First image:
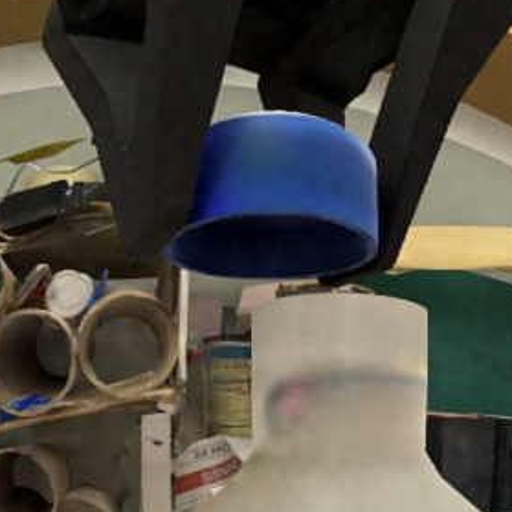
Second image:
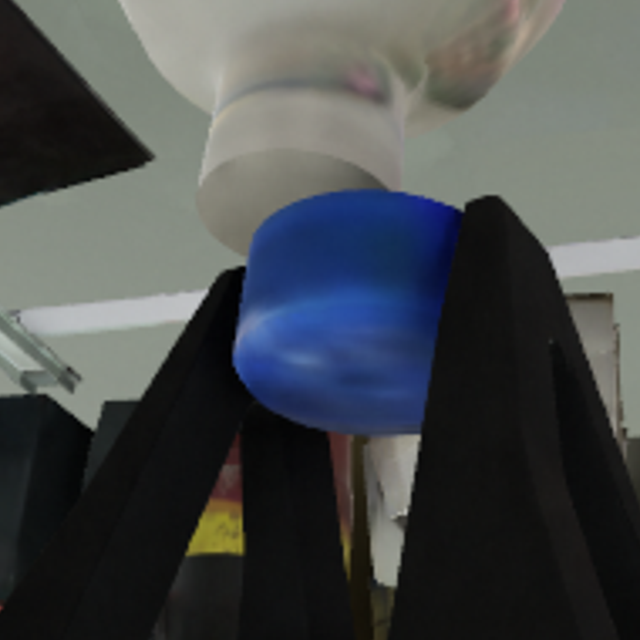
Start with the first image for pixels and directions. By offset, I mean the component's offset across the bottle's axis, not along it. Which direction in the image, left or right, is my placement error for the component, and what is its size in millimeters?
Left, 9.5 mm
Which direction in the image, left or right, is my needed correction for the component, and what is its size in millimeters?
Right, 9.5 mm
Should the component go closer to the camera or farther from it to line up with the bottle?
Farther
